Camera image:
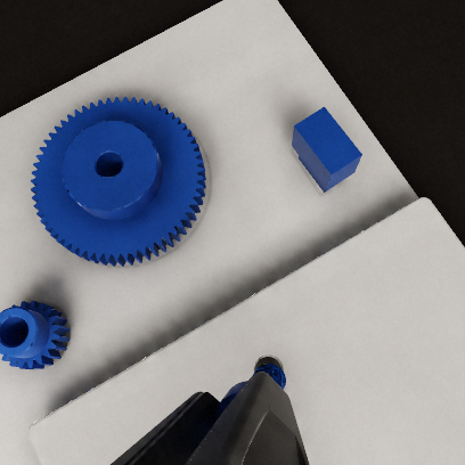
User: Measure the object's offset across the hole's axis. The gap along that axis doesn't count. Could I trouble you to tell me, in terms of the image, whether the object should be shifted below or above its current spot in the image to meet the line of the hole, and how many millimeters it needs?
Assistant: Above, 3.3 mm
